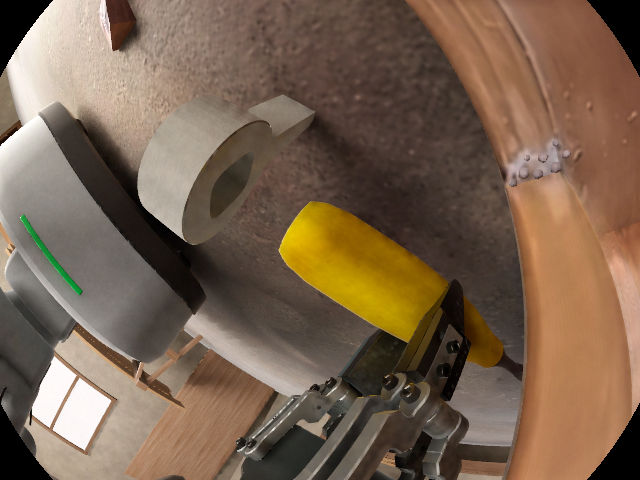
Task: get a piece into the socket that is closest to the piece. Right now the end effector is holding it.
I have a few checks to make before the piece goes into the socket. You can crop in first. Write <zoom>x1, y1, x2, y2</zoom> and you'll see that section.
<zoom>150, 0, 480, 330</zoom>
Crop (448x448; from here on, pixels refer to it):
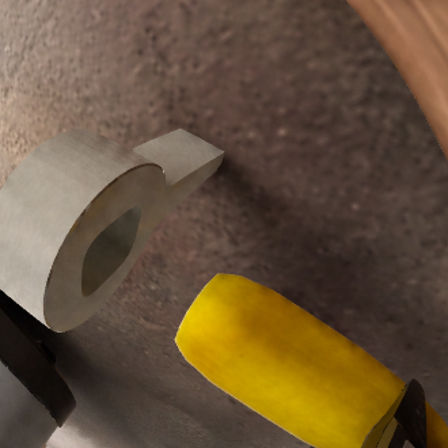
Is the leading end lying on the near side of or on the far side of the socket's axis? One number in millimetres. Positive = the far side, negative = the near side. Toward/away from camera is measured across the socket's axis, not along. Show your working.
Leading end at (193, 305), socket at (111, 251)
Gap along the axis ≈ 34.9 mm
Pushed straight in, it lands at (107, 249)
Its miss has a component of 4.8 px to the near side
Scale that way ≈ 1.02 px/mm
Offset = 4.8 / 1.02 = 4.7 mm
Answer: -4.7
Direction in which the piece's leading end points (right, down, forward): [-0.84, -0.54, -0.06]
